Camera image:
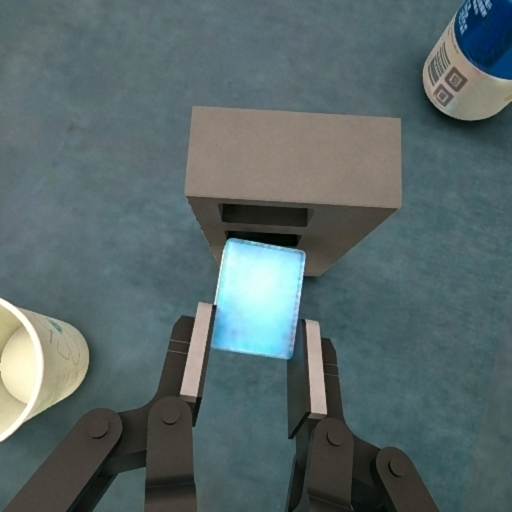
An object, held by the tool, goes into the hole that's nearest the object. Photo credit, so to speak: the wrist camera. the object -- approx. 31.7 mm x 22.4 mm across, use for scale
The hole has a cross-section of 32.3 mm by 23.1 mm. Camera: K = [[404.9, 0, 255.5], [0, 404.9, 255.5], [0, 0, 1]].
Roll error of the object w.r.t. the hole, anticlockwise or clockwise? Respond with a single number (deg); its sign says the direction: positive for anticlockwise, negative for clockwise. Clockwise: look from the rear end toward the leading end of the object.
-8

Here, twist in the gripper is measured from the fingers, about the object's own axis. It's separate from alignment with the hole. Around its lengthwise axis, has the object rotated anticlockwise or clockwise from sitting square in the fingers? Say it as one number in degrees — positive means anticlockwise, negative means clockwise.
-1

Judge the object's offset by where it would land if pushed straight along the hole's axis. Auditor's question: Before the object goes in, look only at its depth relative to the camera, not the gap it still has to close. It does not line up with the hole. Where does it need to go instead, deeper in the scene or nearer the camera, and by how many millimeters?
Deeper in the scene, 8 mm

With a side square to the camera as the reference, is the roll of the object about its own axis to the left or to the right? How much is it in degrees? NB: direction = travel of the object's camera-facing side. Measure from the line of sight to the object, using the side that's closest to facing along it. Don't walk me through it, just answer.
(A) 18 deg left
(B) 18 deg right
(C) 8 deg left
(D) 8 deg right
D

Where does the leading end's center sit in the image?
(263, 248)

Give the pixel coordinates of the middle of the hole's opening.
(262, 239)

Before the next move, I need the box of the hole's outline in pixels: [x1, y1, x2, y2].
[224, 230, 302, 246]

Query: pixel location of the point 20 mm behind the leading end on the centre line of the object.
(256, 296)

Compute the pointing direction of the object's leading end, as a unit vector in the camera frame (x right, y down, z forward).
[0.15, -0.97, 0.19]

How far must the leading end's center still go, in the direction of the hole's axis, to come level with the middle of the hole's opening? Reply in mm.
6 mm

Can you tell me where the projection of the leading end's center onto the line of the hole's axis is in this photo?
(261, 252)

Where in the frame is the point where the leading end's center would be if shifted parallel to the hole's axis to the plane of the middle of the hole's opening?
(264, 234)
